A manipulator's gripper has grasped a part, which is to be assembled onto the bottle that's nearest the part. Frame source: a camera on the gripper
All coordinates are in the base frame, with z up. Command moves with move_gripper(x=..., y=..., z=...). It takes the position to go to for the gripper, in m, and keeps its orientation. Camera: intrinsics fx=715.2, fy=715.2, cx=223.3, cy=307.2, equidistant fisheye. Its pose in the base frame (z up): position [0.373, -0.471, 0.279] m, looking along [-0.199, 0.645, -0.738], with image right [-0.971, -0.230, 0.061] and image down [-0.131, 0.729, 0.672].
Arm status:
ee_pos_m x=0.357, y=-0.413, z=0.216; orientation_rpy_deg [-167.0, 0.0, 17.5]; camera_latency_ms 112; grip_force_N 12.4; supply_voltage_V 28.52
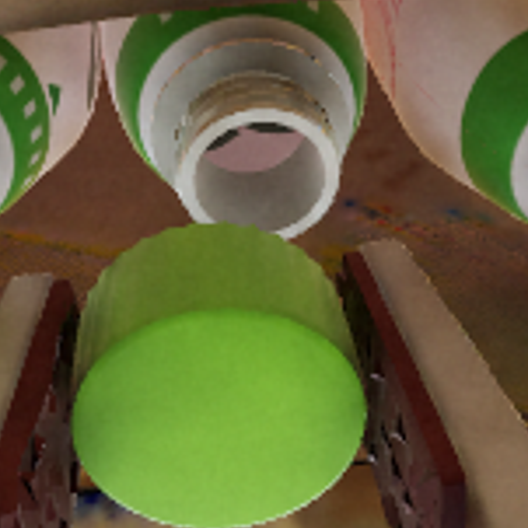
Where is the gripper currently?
x=0.357, y=-0.413, z=0.216
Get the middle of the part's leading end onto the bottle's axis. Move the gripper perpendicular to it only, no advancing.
move_gripper(x=0.348, y=-0.416, z=0.216)
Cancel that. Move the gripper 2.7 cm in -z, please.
move_gripper(x=0.357, y=-0.413, z=0.189)
